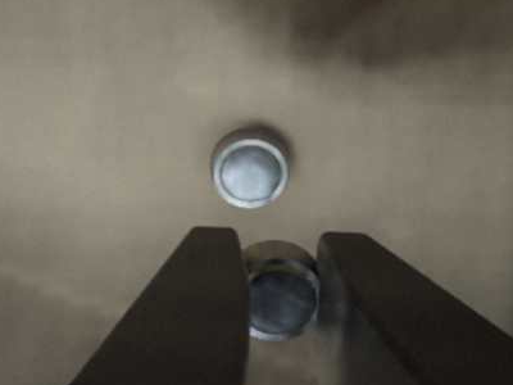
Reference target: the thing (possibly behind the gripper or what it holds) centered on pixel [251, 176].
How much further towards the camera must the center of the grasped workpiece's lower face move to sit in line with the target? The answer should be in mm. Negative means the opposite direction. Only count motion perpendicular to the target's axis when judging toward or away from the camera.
-1.9
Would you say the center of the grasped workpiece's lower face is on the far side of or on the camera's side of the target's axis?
camera's side
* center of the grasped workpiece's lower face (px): [273, 281]
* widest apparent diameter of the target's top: 77 px
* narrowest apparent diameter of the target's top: 71 px
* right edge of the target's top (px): [289, 168]
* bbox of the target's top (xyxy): [212, 140, 289, 211]
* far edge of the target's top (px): [258, 211]
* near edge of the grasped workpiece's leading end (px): [263, 238]
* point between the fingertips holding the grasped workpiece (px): [261, 284]
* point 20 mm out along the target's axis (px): [272, 271]
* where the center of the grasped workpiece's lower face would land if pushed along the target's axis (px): [246, 161]
